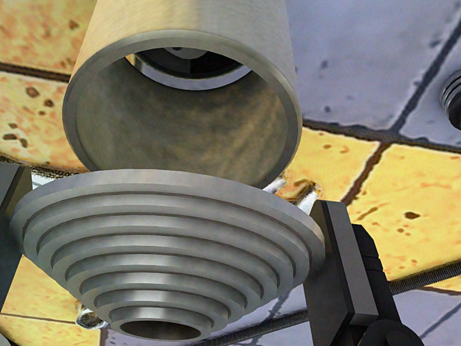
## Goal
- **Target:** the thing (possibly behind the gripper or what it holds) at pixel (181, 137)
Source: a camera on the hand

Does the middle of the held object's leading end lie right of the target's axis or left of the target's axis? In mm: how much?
1 mm left
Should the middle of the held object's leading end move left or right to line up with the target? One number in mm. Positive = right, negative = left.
1
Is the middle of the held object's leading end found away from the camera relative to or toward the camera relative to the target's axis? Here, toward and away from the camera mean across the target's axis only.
Away
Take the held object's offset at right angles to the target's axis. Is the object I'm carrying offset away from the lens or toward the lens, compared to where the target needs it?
It's offset away from the lens.
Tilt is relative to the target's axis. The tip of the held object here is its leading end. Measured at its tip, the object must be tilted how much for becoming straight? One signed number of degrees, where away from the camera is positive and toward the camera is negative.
+12°
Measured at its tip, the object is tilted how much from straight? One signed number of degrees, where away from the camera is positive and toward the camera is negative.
-12°
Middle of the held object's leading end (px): (169, 244)
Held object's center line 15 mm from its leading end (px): (163, 304)
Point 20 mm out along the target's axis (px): (176, 190)
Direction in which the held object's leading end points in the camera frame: [0.06, -0.87, 0.50]
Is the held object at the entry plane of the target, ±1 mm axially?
No
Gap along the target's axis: 35 mm
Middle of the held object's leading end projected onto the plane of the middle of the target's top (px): (179, 146)
